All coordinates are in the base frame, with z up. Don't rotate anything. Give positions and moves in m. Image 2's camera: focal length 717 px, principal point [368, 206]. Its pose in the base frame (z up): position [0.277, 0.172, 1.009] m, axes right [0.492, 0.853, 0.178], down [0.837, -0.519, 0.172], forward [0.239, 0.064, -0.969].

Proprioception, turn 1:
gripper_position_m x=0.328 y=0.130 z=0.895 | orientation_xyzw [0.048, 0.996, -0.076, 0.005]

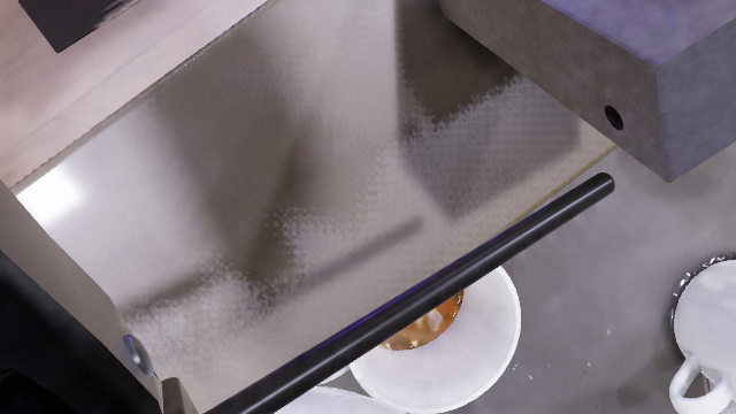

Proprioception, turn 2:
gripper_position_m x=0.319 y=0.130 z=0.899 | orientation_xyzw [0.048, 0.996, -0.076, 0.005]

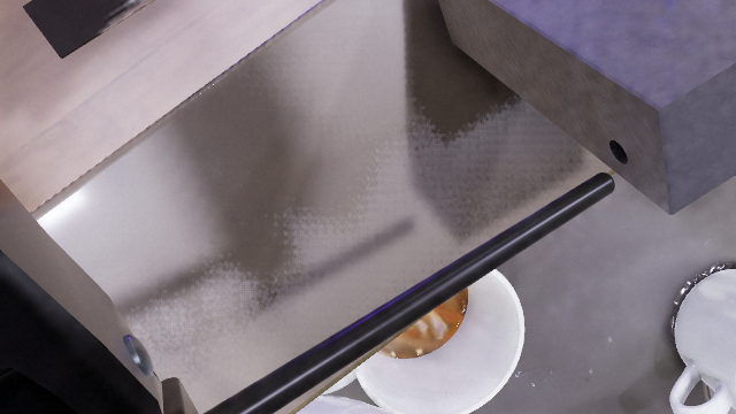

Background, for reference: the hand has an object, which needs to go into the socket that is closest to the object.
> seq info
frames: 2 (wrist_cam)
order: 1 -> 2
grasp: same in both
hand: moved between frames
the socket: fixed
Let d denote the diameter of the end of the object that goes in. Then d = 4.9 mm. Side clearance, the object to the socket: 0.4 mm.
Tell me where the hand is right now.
x=0.319 y=0.130 z=0.899
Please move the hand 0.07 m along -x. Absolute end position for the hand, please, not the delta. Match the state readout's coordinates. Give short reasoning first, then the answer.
Now at x=0.319 y=0.130 z=0.899
Move by x=-0.070 y=0.000 z=0.000
x: 0.319 - 0.070 = 0.249
y: 0.130 + 0.000 = 0.130
z: 0.899 + 0.000 = 0.899
Final answer: x=0.249 y=0.130 z=0.899
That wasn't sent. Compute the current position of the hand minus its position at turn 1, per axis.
x=-0.009 y=0.000 z=0.004
